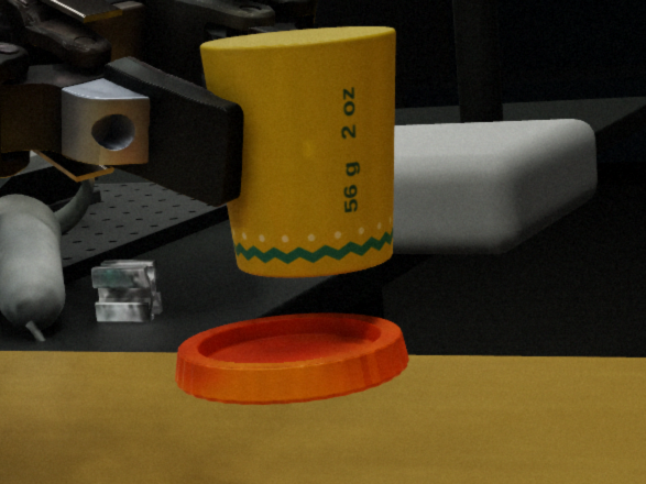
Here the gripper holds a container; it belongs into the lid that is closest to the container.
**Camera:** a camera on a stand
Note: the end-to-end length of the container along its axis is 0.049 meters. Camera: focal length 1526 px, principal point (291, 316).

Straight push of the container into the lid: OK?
No. Shift the container 7.1 mm to the left and 15.0 mm nearer to the camera. Then slide it straight in.
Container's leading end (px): (315, 260)
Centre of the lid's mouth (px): (289, 338)
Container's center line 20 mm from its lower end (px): (308, 170)
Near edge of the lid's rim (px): (290, 361)
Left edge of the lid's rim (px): (197, 346)
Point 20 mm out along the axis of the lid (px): (280, 246)
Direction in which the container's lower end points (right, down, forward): [0.08, 0.97, 0.25]
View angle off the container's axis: 78°
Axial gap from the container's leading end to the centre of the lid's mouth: 13.7 mm
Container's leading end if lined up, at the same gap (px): (283, 275)
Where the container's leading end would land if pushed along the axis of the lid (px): (320, 320)
